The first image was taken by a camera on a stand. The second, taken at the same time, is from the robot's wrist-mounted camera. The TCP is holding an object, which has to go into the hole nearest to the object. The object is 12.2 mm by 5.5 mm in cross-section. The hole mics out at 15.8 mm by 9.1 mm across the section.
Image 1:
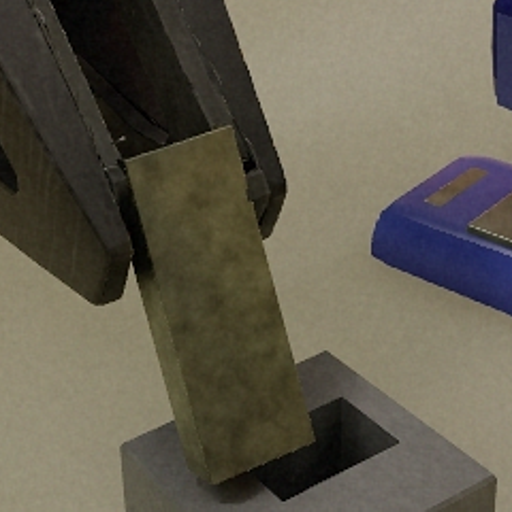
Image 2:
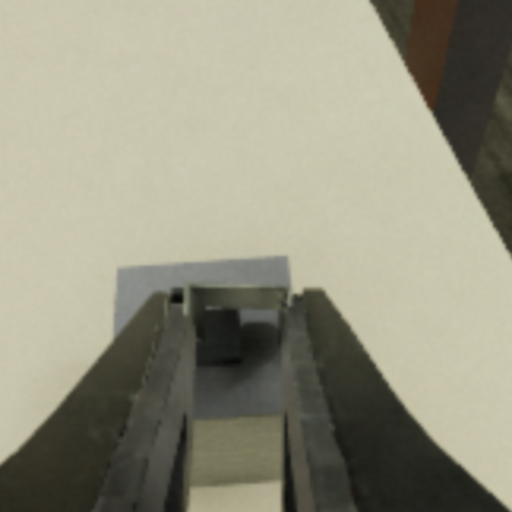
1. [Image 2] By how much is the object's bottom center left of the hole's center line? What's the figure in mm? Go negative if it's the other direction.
-8.3
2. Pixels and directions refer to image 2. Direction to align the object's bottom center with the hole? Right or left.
Left
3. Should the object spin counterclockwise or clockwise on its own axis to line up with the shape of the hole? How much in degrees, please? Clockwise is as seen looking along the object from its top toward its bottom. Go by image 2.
5.8° counterclockwise
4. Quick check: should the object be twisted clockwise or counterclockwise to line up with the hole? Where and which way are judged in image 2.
counterclockwise
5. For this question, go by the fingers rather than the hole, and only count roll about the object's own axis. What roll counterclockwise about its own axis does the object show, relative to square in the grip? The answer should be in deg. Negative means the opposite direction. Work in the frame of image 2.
-0.9
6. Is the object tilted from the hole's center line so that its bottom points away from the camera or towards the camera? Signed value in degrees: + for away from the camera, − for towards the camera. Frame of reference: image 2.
20.9
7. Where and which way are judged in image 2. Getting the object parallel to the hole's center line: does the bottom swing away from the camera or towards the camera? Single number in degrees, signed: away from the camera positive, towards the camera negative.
-20.9
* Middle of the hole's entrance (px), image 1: (313, 446)
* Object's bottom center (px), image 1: (251, 455)
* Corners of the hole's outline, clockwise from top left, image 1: (227, 450), (341, 396), (401, 442), (282, 502)
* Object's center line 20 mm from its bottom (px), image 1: (202, 271)
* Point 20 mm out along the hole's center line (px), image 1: (312, 290)
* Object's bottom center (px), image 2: (242, 324)
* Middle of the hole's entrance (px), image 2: (189, 338)
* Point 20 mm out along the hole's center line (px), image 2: (176, 278)
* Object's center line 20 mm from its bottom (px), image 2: (239, 316)
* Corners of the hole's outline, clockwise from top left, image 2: (140, 314), (238, 307), (241, 364), (138, 371)
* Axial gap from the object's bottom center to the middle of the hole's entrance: 3.2 mm
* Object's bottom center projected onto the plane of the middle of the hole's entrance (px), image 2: (242, 333)
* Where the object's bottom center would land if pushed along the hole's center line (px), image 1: (252, 479)
